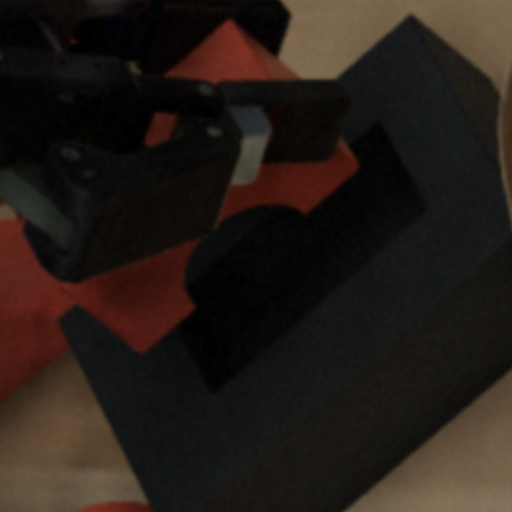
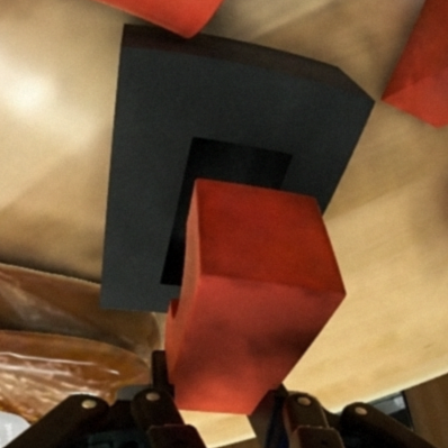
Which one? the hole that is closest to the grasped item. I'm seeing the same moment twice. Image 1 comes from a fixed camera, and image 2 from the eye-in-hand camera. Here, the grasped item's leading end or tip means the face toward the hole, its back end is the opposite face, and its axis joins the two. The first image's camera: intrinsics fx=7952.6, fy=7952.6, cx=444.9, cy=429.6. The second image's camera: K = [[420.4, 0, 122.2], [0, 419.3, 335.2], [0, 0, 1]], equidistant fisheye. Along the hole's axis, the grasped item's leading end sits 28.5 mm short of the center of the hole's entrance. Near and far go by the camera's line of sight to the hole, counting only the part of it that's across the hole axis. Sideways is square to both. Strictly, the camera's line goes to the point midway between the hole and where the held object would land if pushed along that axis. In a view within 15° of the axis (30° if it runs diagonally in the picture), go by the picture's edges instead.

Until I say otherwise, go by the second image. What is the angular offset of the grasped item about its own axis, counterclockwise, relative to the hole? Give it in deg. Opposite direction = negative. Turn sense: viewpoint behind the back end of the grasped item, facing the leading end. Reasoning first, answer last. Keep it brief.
Across its leading end, its midline runs from (177, 264) to (278, 276)
Matched to the hole, that would run from (178, 262) to (277, 278)
So it's rolled about 3° counterclockwise
=> 3

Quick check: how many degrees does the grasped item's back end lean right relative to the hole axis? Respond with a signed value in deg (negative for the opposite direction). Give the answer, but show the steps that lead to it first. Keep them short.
Leading end at (229, 270)
30 mm back along its center line: (235, 343)
If it were straight, that would be at (242, 340)
The difference has a component of 6.8 px left
At about 3.23 px/mm, that's 6.8 / 3.23 = 2.1 mm
Its back end leans asin(2.1 / 30) = 4° that way, so its leading end points right
=> -4

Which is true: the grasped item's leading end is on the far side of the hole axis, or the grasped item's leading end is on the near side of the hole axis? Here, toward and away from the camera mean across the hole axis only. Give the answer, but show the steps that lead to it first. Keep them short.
The second image: leading end at (229, 270), hole at (219, 225)
The first image: leading end at (223, 217), hole at (295, 257)
Let g be the gap along the axis, d the offset away from the second image's camera, and s the offset to the right in the second image
s ≈ 0.3 mm
In the second image it looks 16.0 mm out along the axis: 0.65 g + 0.76 d = 16.0
In the first image it looks 3.3 mm across the axis (down is positive): -0.99 d + 0.11 s = 3.3
Solving: g = 28.5 mm, d = -3.3 mm
=> Near side

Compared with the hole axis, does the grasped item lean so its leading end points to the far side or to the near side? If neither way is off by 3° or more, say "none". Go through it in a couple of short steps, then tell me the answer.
If it were straight, the grasped item would be seen about 47° from end-on
It's seen about 48° from end-on
Its back end leans 48 - 47 = 1° to the far side, so its leading end points to the near side
=> none
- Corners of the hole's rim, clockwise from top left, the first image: (165, 304), (379, 119), (429, 209), (212, 395)
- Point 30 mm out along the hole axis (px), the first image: (227, 205)
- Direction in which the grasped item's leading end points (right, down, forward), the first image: [0.51, 0.43, 0.75]
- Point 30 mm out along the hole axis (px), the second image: (230, 279)
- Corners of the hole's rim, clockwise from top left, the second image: (192, 136), (293, 154), (237, 291), (159, 284)
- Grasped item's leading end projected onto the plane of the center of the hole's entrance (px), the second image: (219, 219)
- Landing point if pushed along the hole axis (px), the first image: (288, 267)
